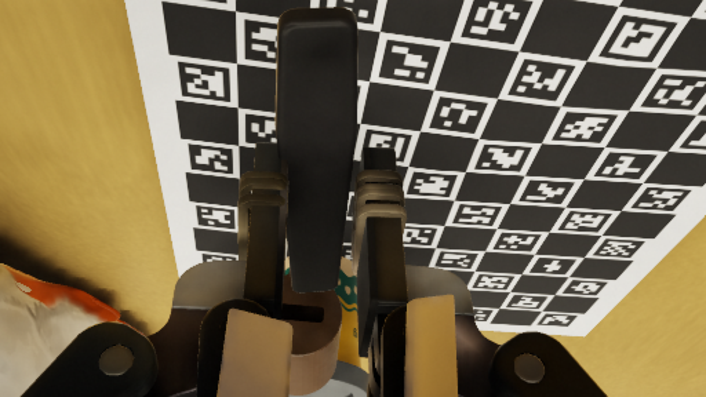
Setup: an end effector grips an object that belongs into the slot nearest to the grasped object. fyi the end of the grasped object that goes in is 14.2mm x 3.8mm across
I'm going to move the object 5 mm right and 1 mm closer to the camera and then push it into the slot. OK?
No. That move goes the wrong way. Roll the object 11.6° clockwise, as seen from its back end. Move the object 5 mm left and 1 mm closer to the camera. Then push it straight in.
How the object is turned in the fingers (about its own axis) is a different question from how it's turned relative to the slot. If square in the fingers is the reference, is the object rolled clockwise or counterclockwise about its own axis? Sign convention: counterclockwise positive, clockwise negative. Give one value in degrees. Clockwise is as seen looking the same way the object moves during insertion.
6.8
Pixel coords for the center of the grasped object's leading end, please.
(315, 287)
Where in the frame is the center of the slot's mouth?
(298, 312)
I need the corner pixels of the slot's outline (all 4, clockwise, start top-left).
(273, 302), (324, 307), (323, 323), (271, 318)
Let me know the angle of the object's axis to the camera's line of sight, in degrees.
24.3
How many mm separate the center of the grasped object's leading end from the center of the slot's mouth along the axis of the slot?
17 mm
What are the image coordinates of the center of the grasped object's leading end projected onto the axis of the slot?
(297, 289)
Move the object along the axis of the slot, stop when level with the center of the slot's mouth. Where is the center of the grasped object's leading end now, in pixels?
(314, 311)
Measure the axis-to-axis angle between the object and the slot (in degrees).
0.5
